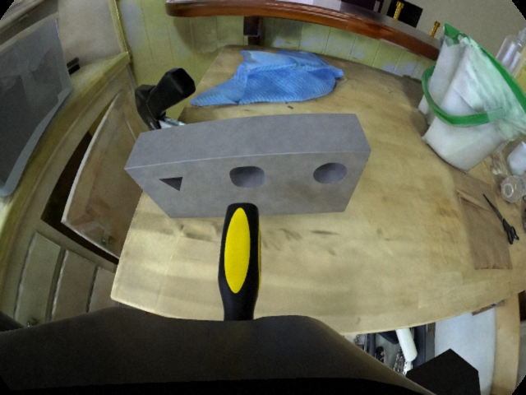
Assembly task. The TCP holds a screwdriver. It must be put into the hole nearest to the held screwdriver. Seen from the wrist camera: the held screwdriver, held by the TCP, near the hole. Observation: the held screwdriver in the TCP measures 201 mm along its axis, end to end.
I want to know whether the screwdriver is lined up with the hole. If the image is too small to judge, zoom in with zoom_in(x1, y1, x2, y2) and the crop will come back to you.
zoom_in(110, 90, 360, 340)
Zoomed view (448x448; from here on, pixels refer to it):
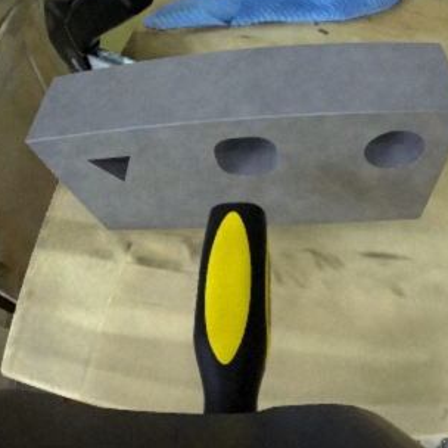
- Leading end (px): (239, 211)
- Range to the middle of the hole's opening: 17.6 cm
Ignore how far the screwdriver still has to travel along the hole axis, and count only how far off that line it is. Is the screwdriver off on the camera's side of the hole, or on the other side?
the camera's side
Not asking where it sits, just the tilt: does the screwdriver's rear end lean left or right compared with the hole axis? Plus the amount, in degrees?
0°
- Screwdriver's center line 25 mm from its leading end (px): (236, 269)
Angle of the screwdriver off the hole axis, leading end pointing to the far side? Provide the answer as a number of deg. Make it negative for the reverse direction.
0
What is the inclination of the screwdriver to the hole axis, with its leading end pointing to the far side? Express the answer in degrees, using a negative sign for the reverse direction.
0
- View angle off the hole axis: 54°
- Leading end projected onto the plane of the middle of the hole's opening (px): (242, 153)
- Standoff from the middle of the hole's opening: 28.9 mm
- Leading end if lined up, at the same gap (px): (244, 214)
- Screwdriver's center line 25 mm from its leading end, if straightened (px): (236, 269)
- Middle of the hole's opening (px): (246, 157)
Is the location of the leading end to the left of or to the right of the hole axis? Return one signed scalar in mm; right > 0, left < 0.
-2.0
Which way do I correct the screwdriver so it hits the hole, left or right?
right
